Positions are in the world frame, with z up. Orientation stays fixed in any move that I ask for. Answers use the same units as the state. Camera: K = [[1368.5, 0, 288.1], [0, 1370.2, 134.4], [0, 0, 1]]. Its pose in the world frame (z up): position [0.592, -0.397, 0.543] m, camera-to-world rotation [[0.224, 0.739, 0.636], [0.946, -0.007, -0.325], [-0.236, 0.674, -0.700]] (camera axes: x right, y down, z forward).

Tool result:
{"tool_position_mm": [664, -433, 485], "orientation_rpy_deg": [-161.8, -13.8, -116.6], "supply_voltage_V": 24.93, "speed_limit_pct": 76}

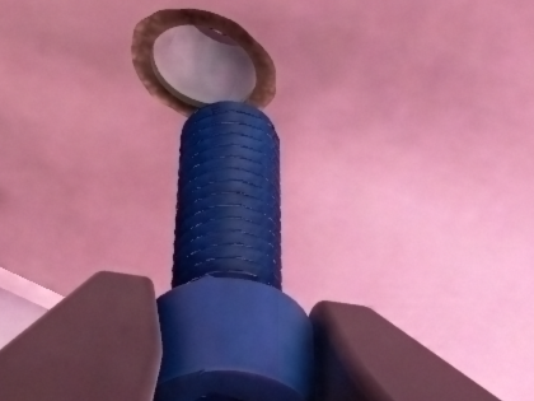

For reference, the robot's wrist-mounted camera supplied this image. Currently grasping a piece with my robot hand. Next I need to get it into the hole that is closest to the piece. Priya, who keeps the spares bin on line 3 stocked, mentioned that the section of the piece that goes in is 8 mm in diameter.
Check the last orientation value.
[-161.8, -13.8, -116.6]
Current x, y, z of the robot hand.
[664, -433, 485]
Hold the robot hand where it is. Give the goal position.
[664, -433, 485]
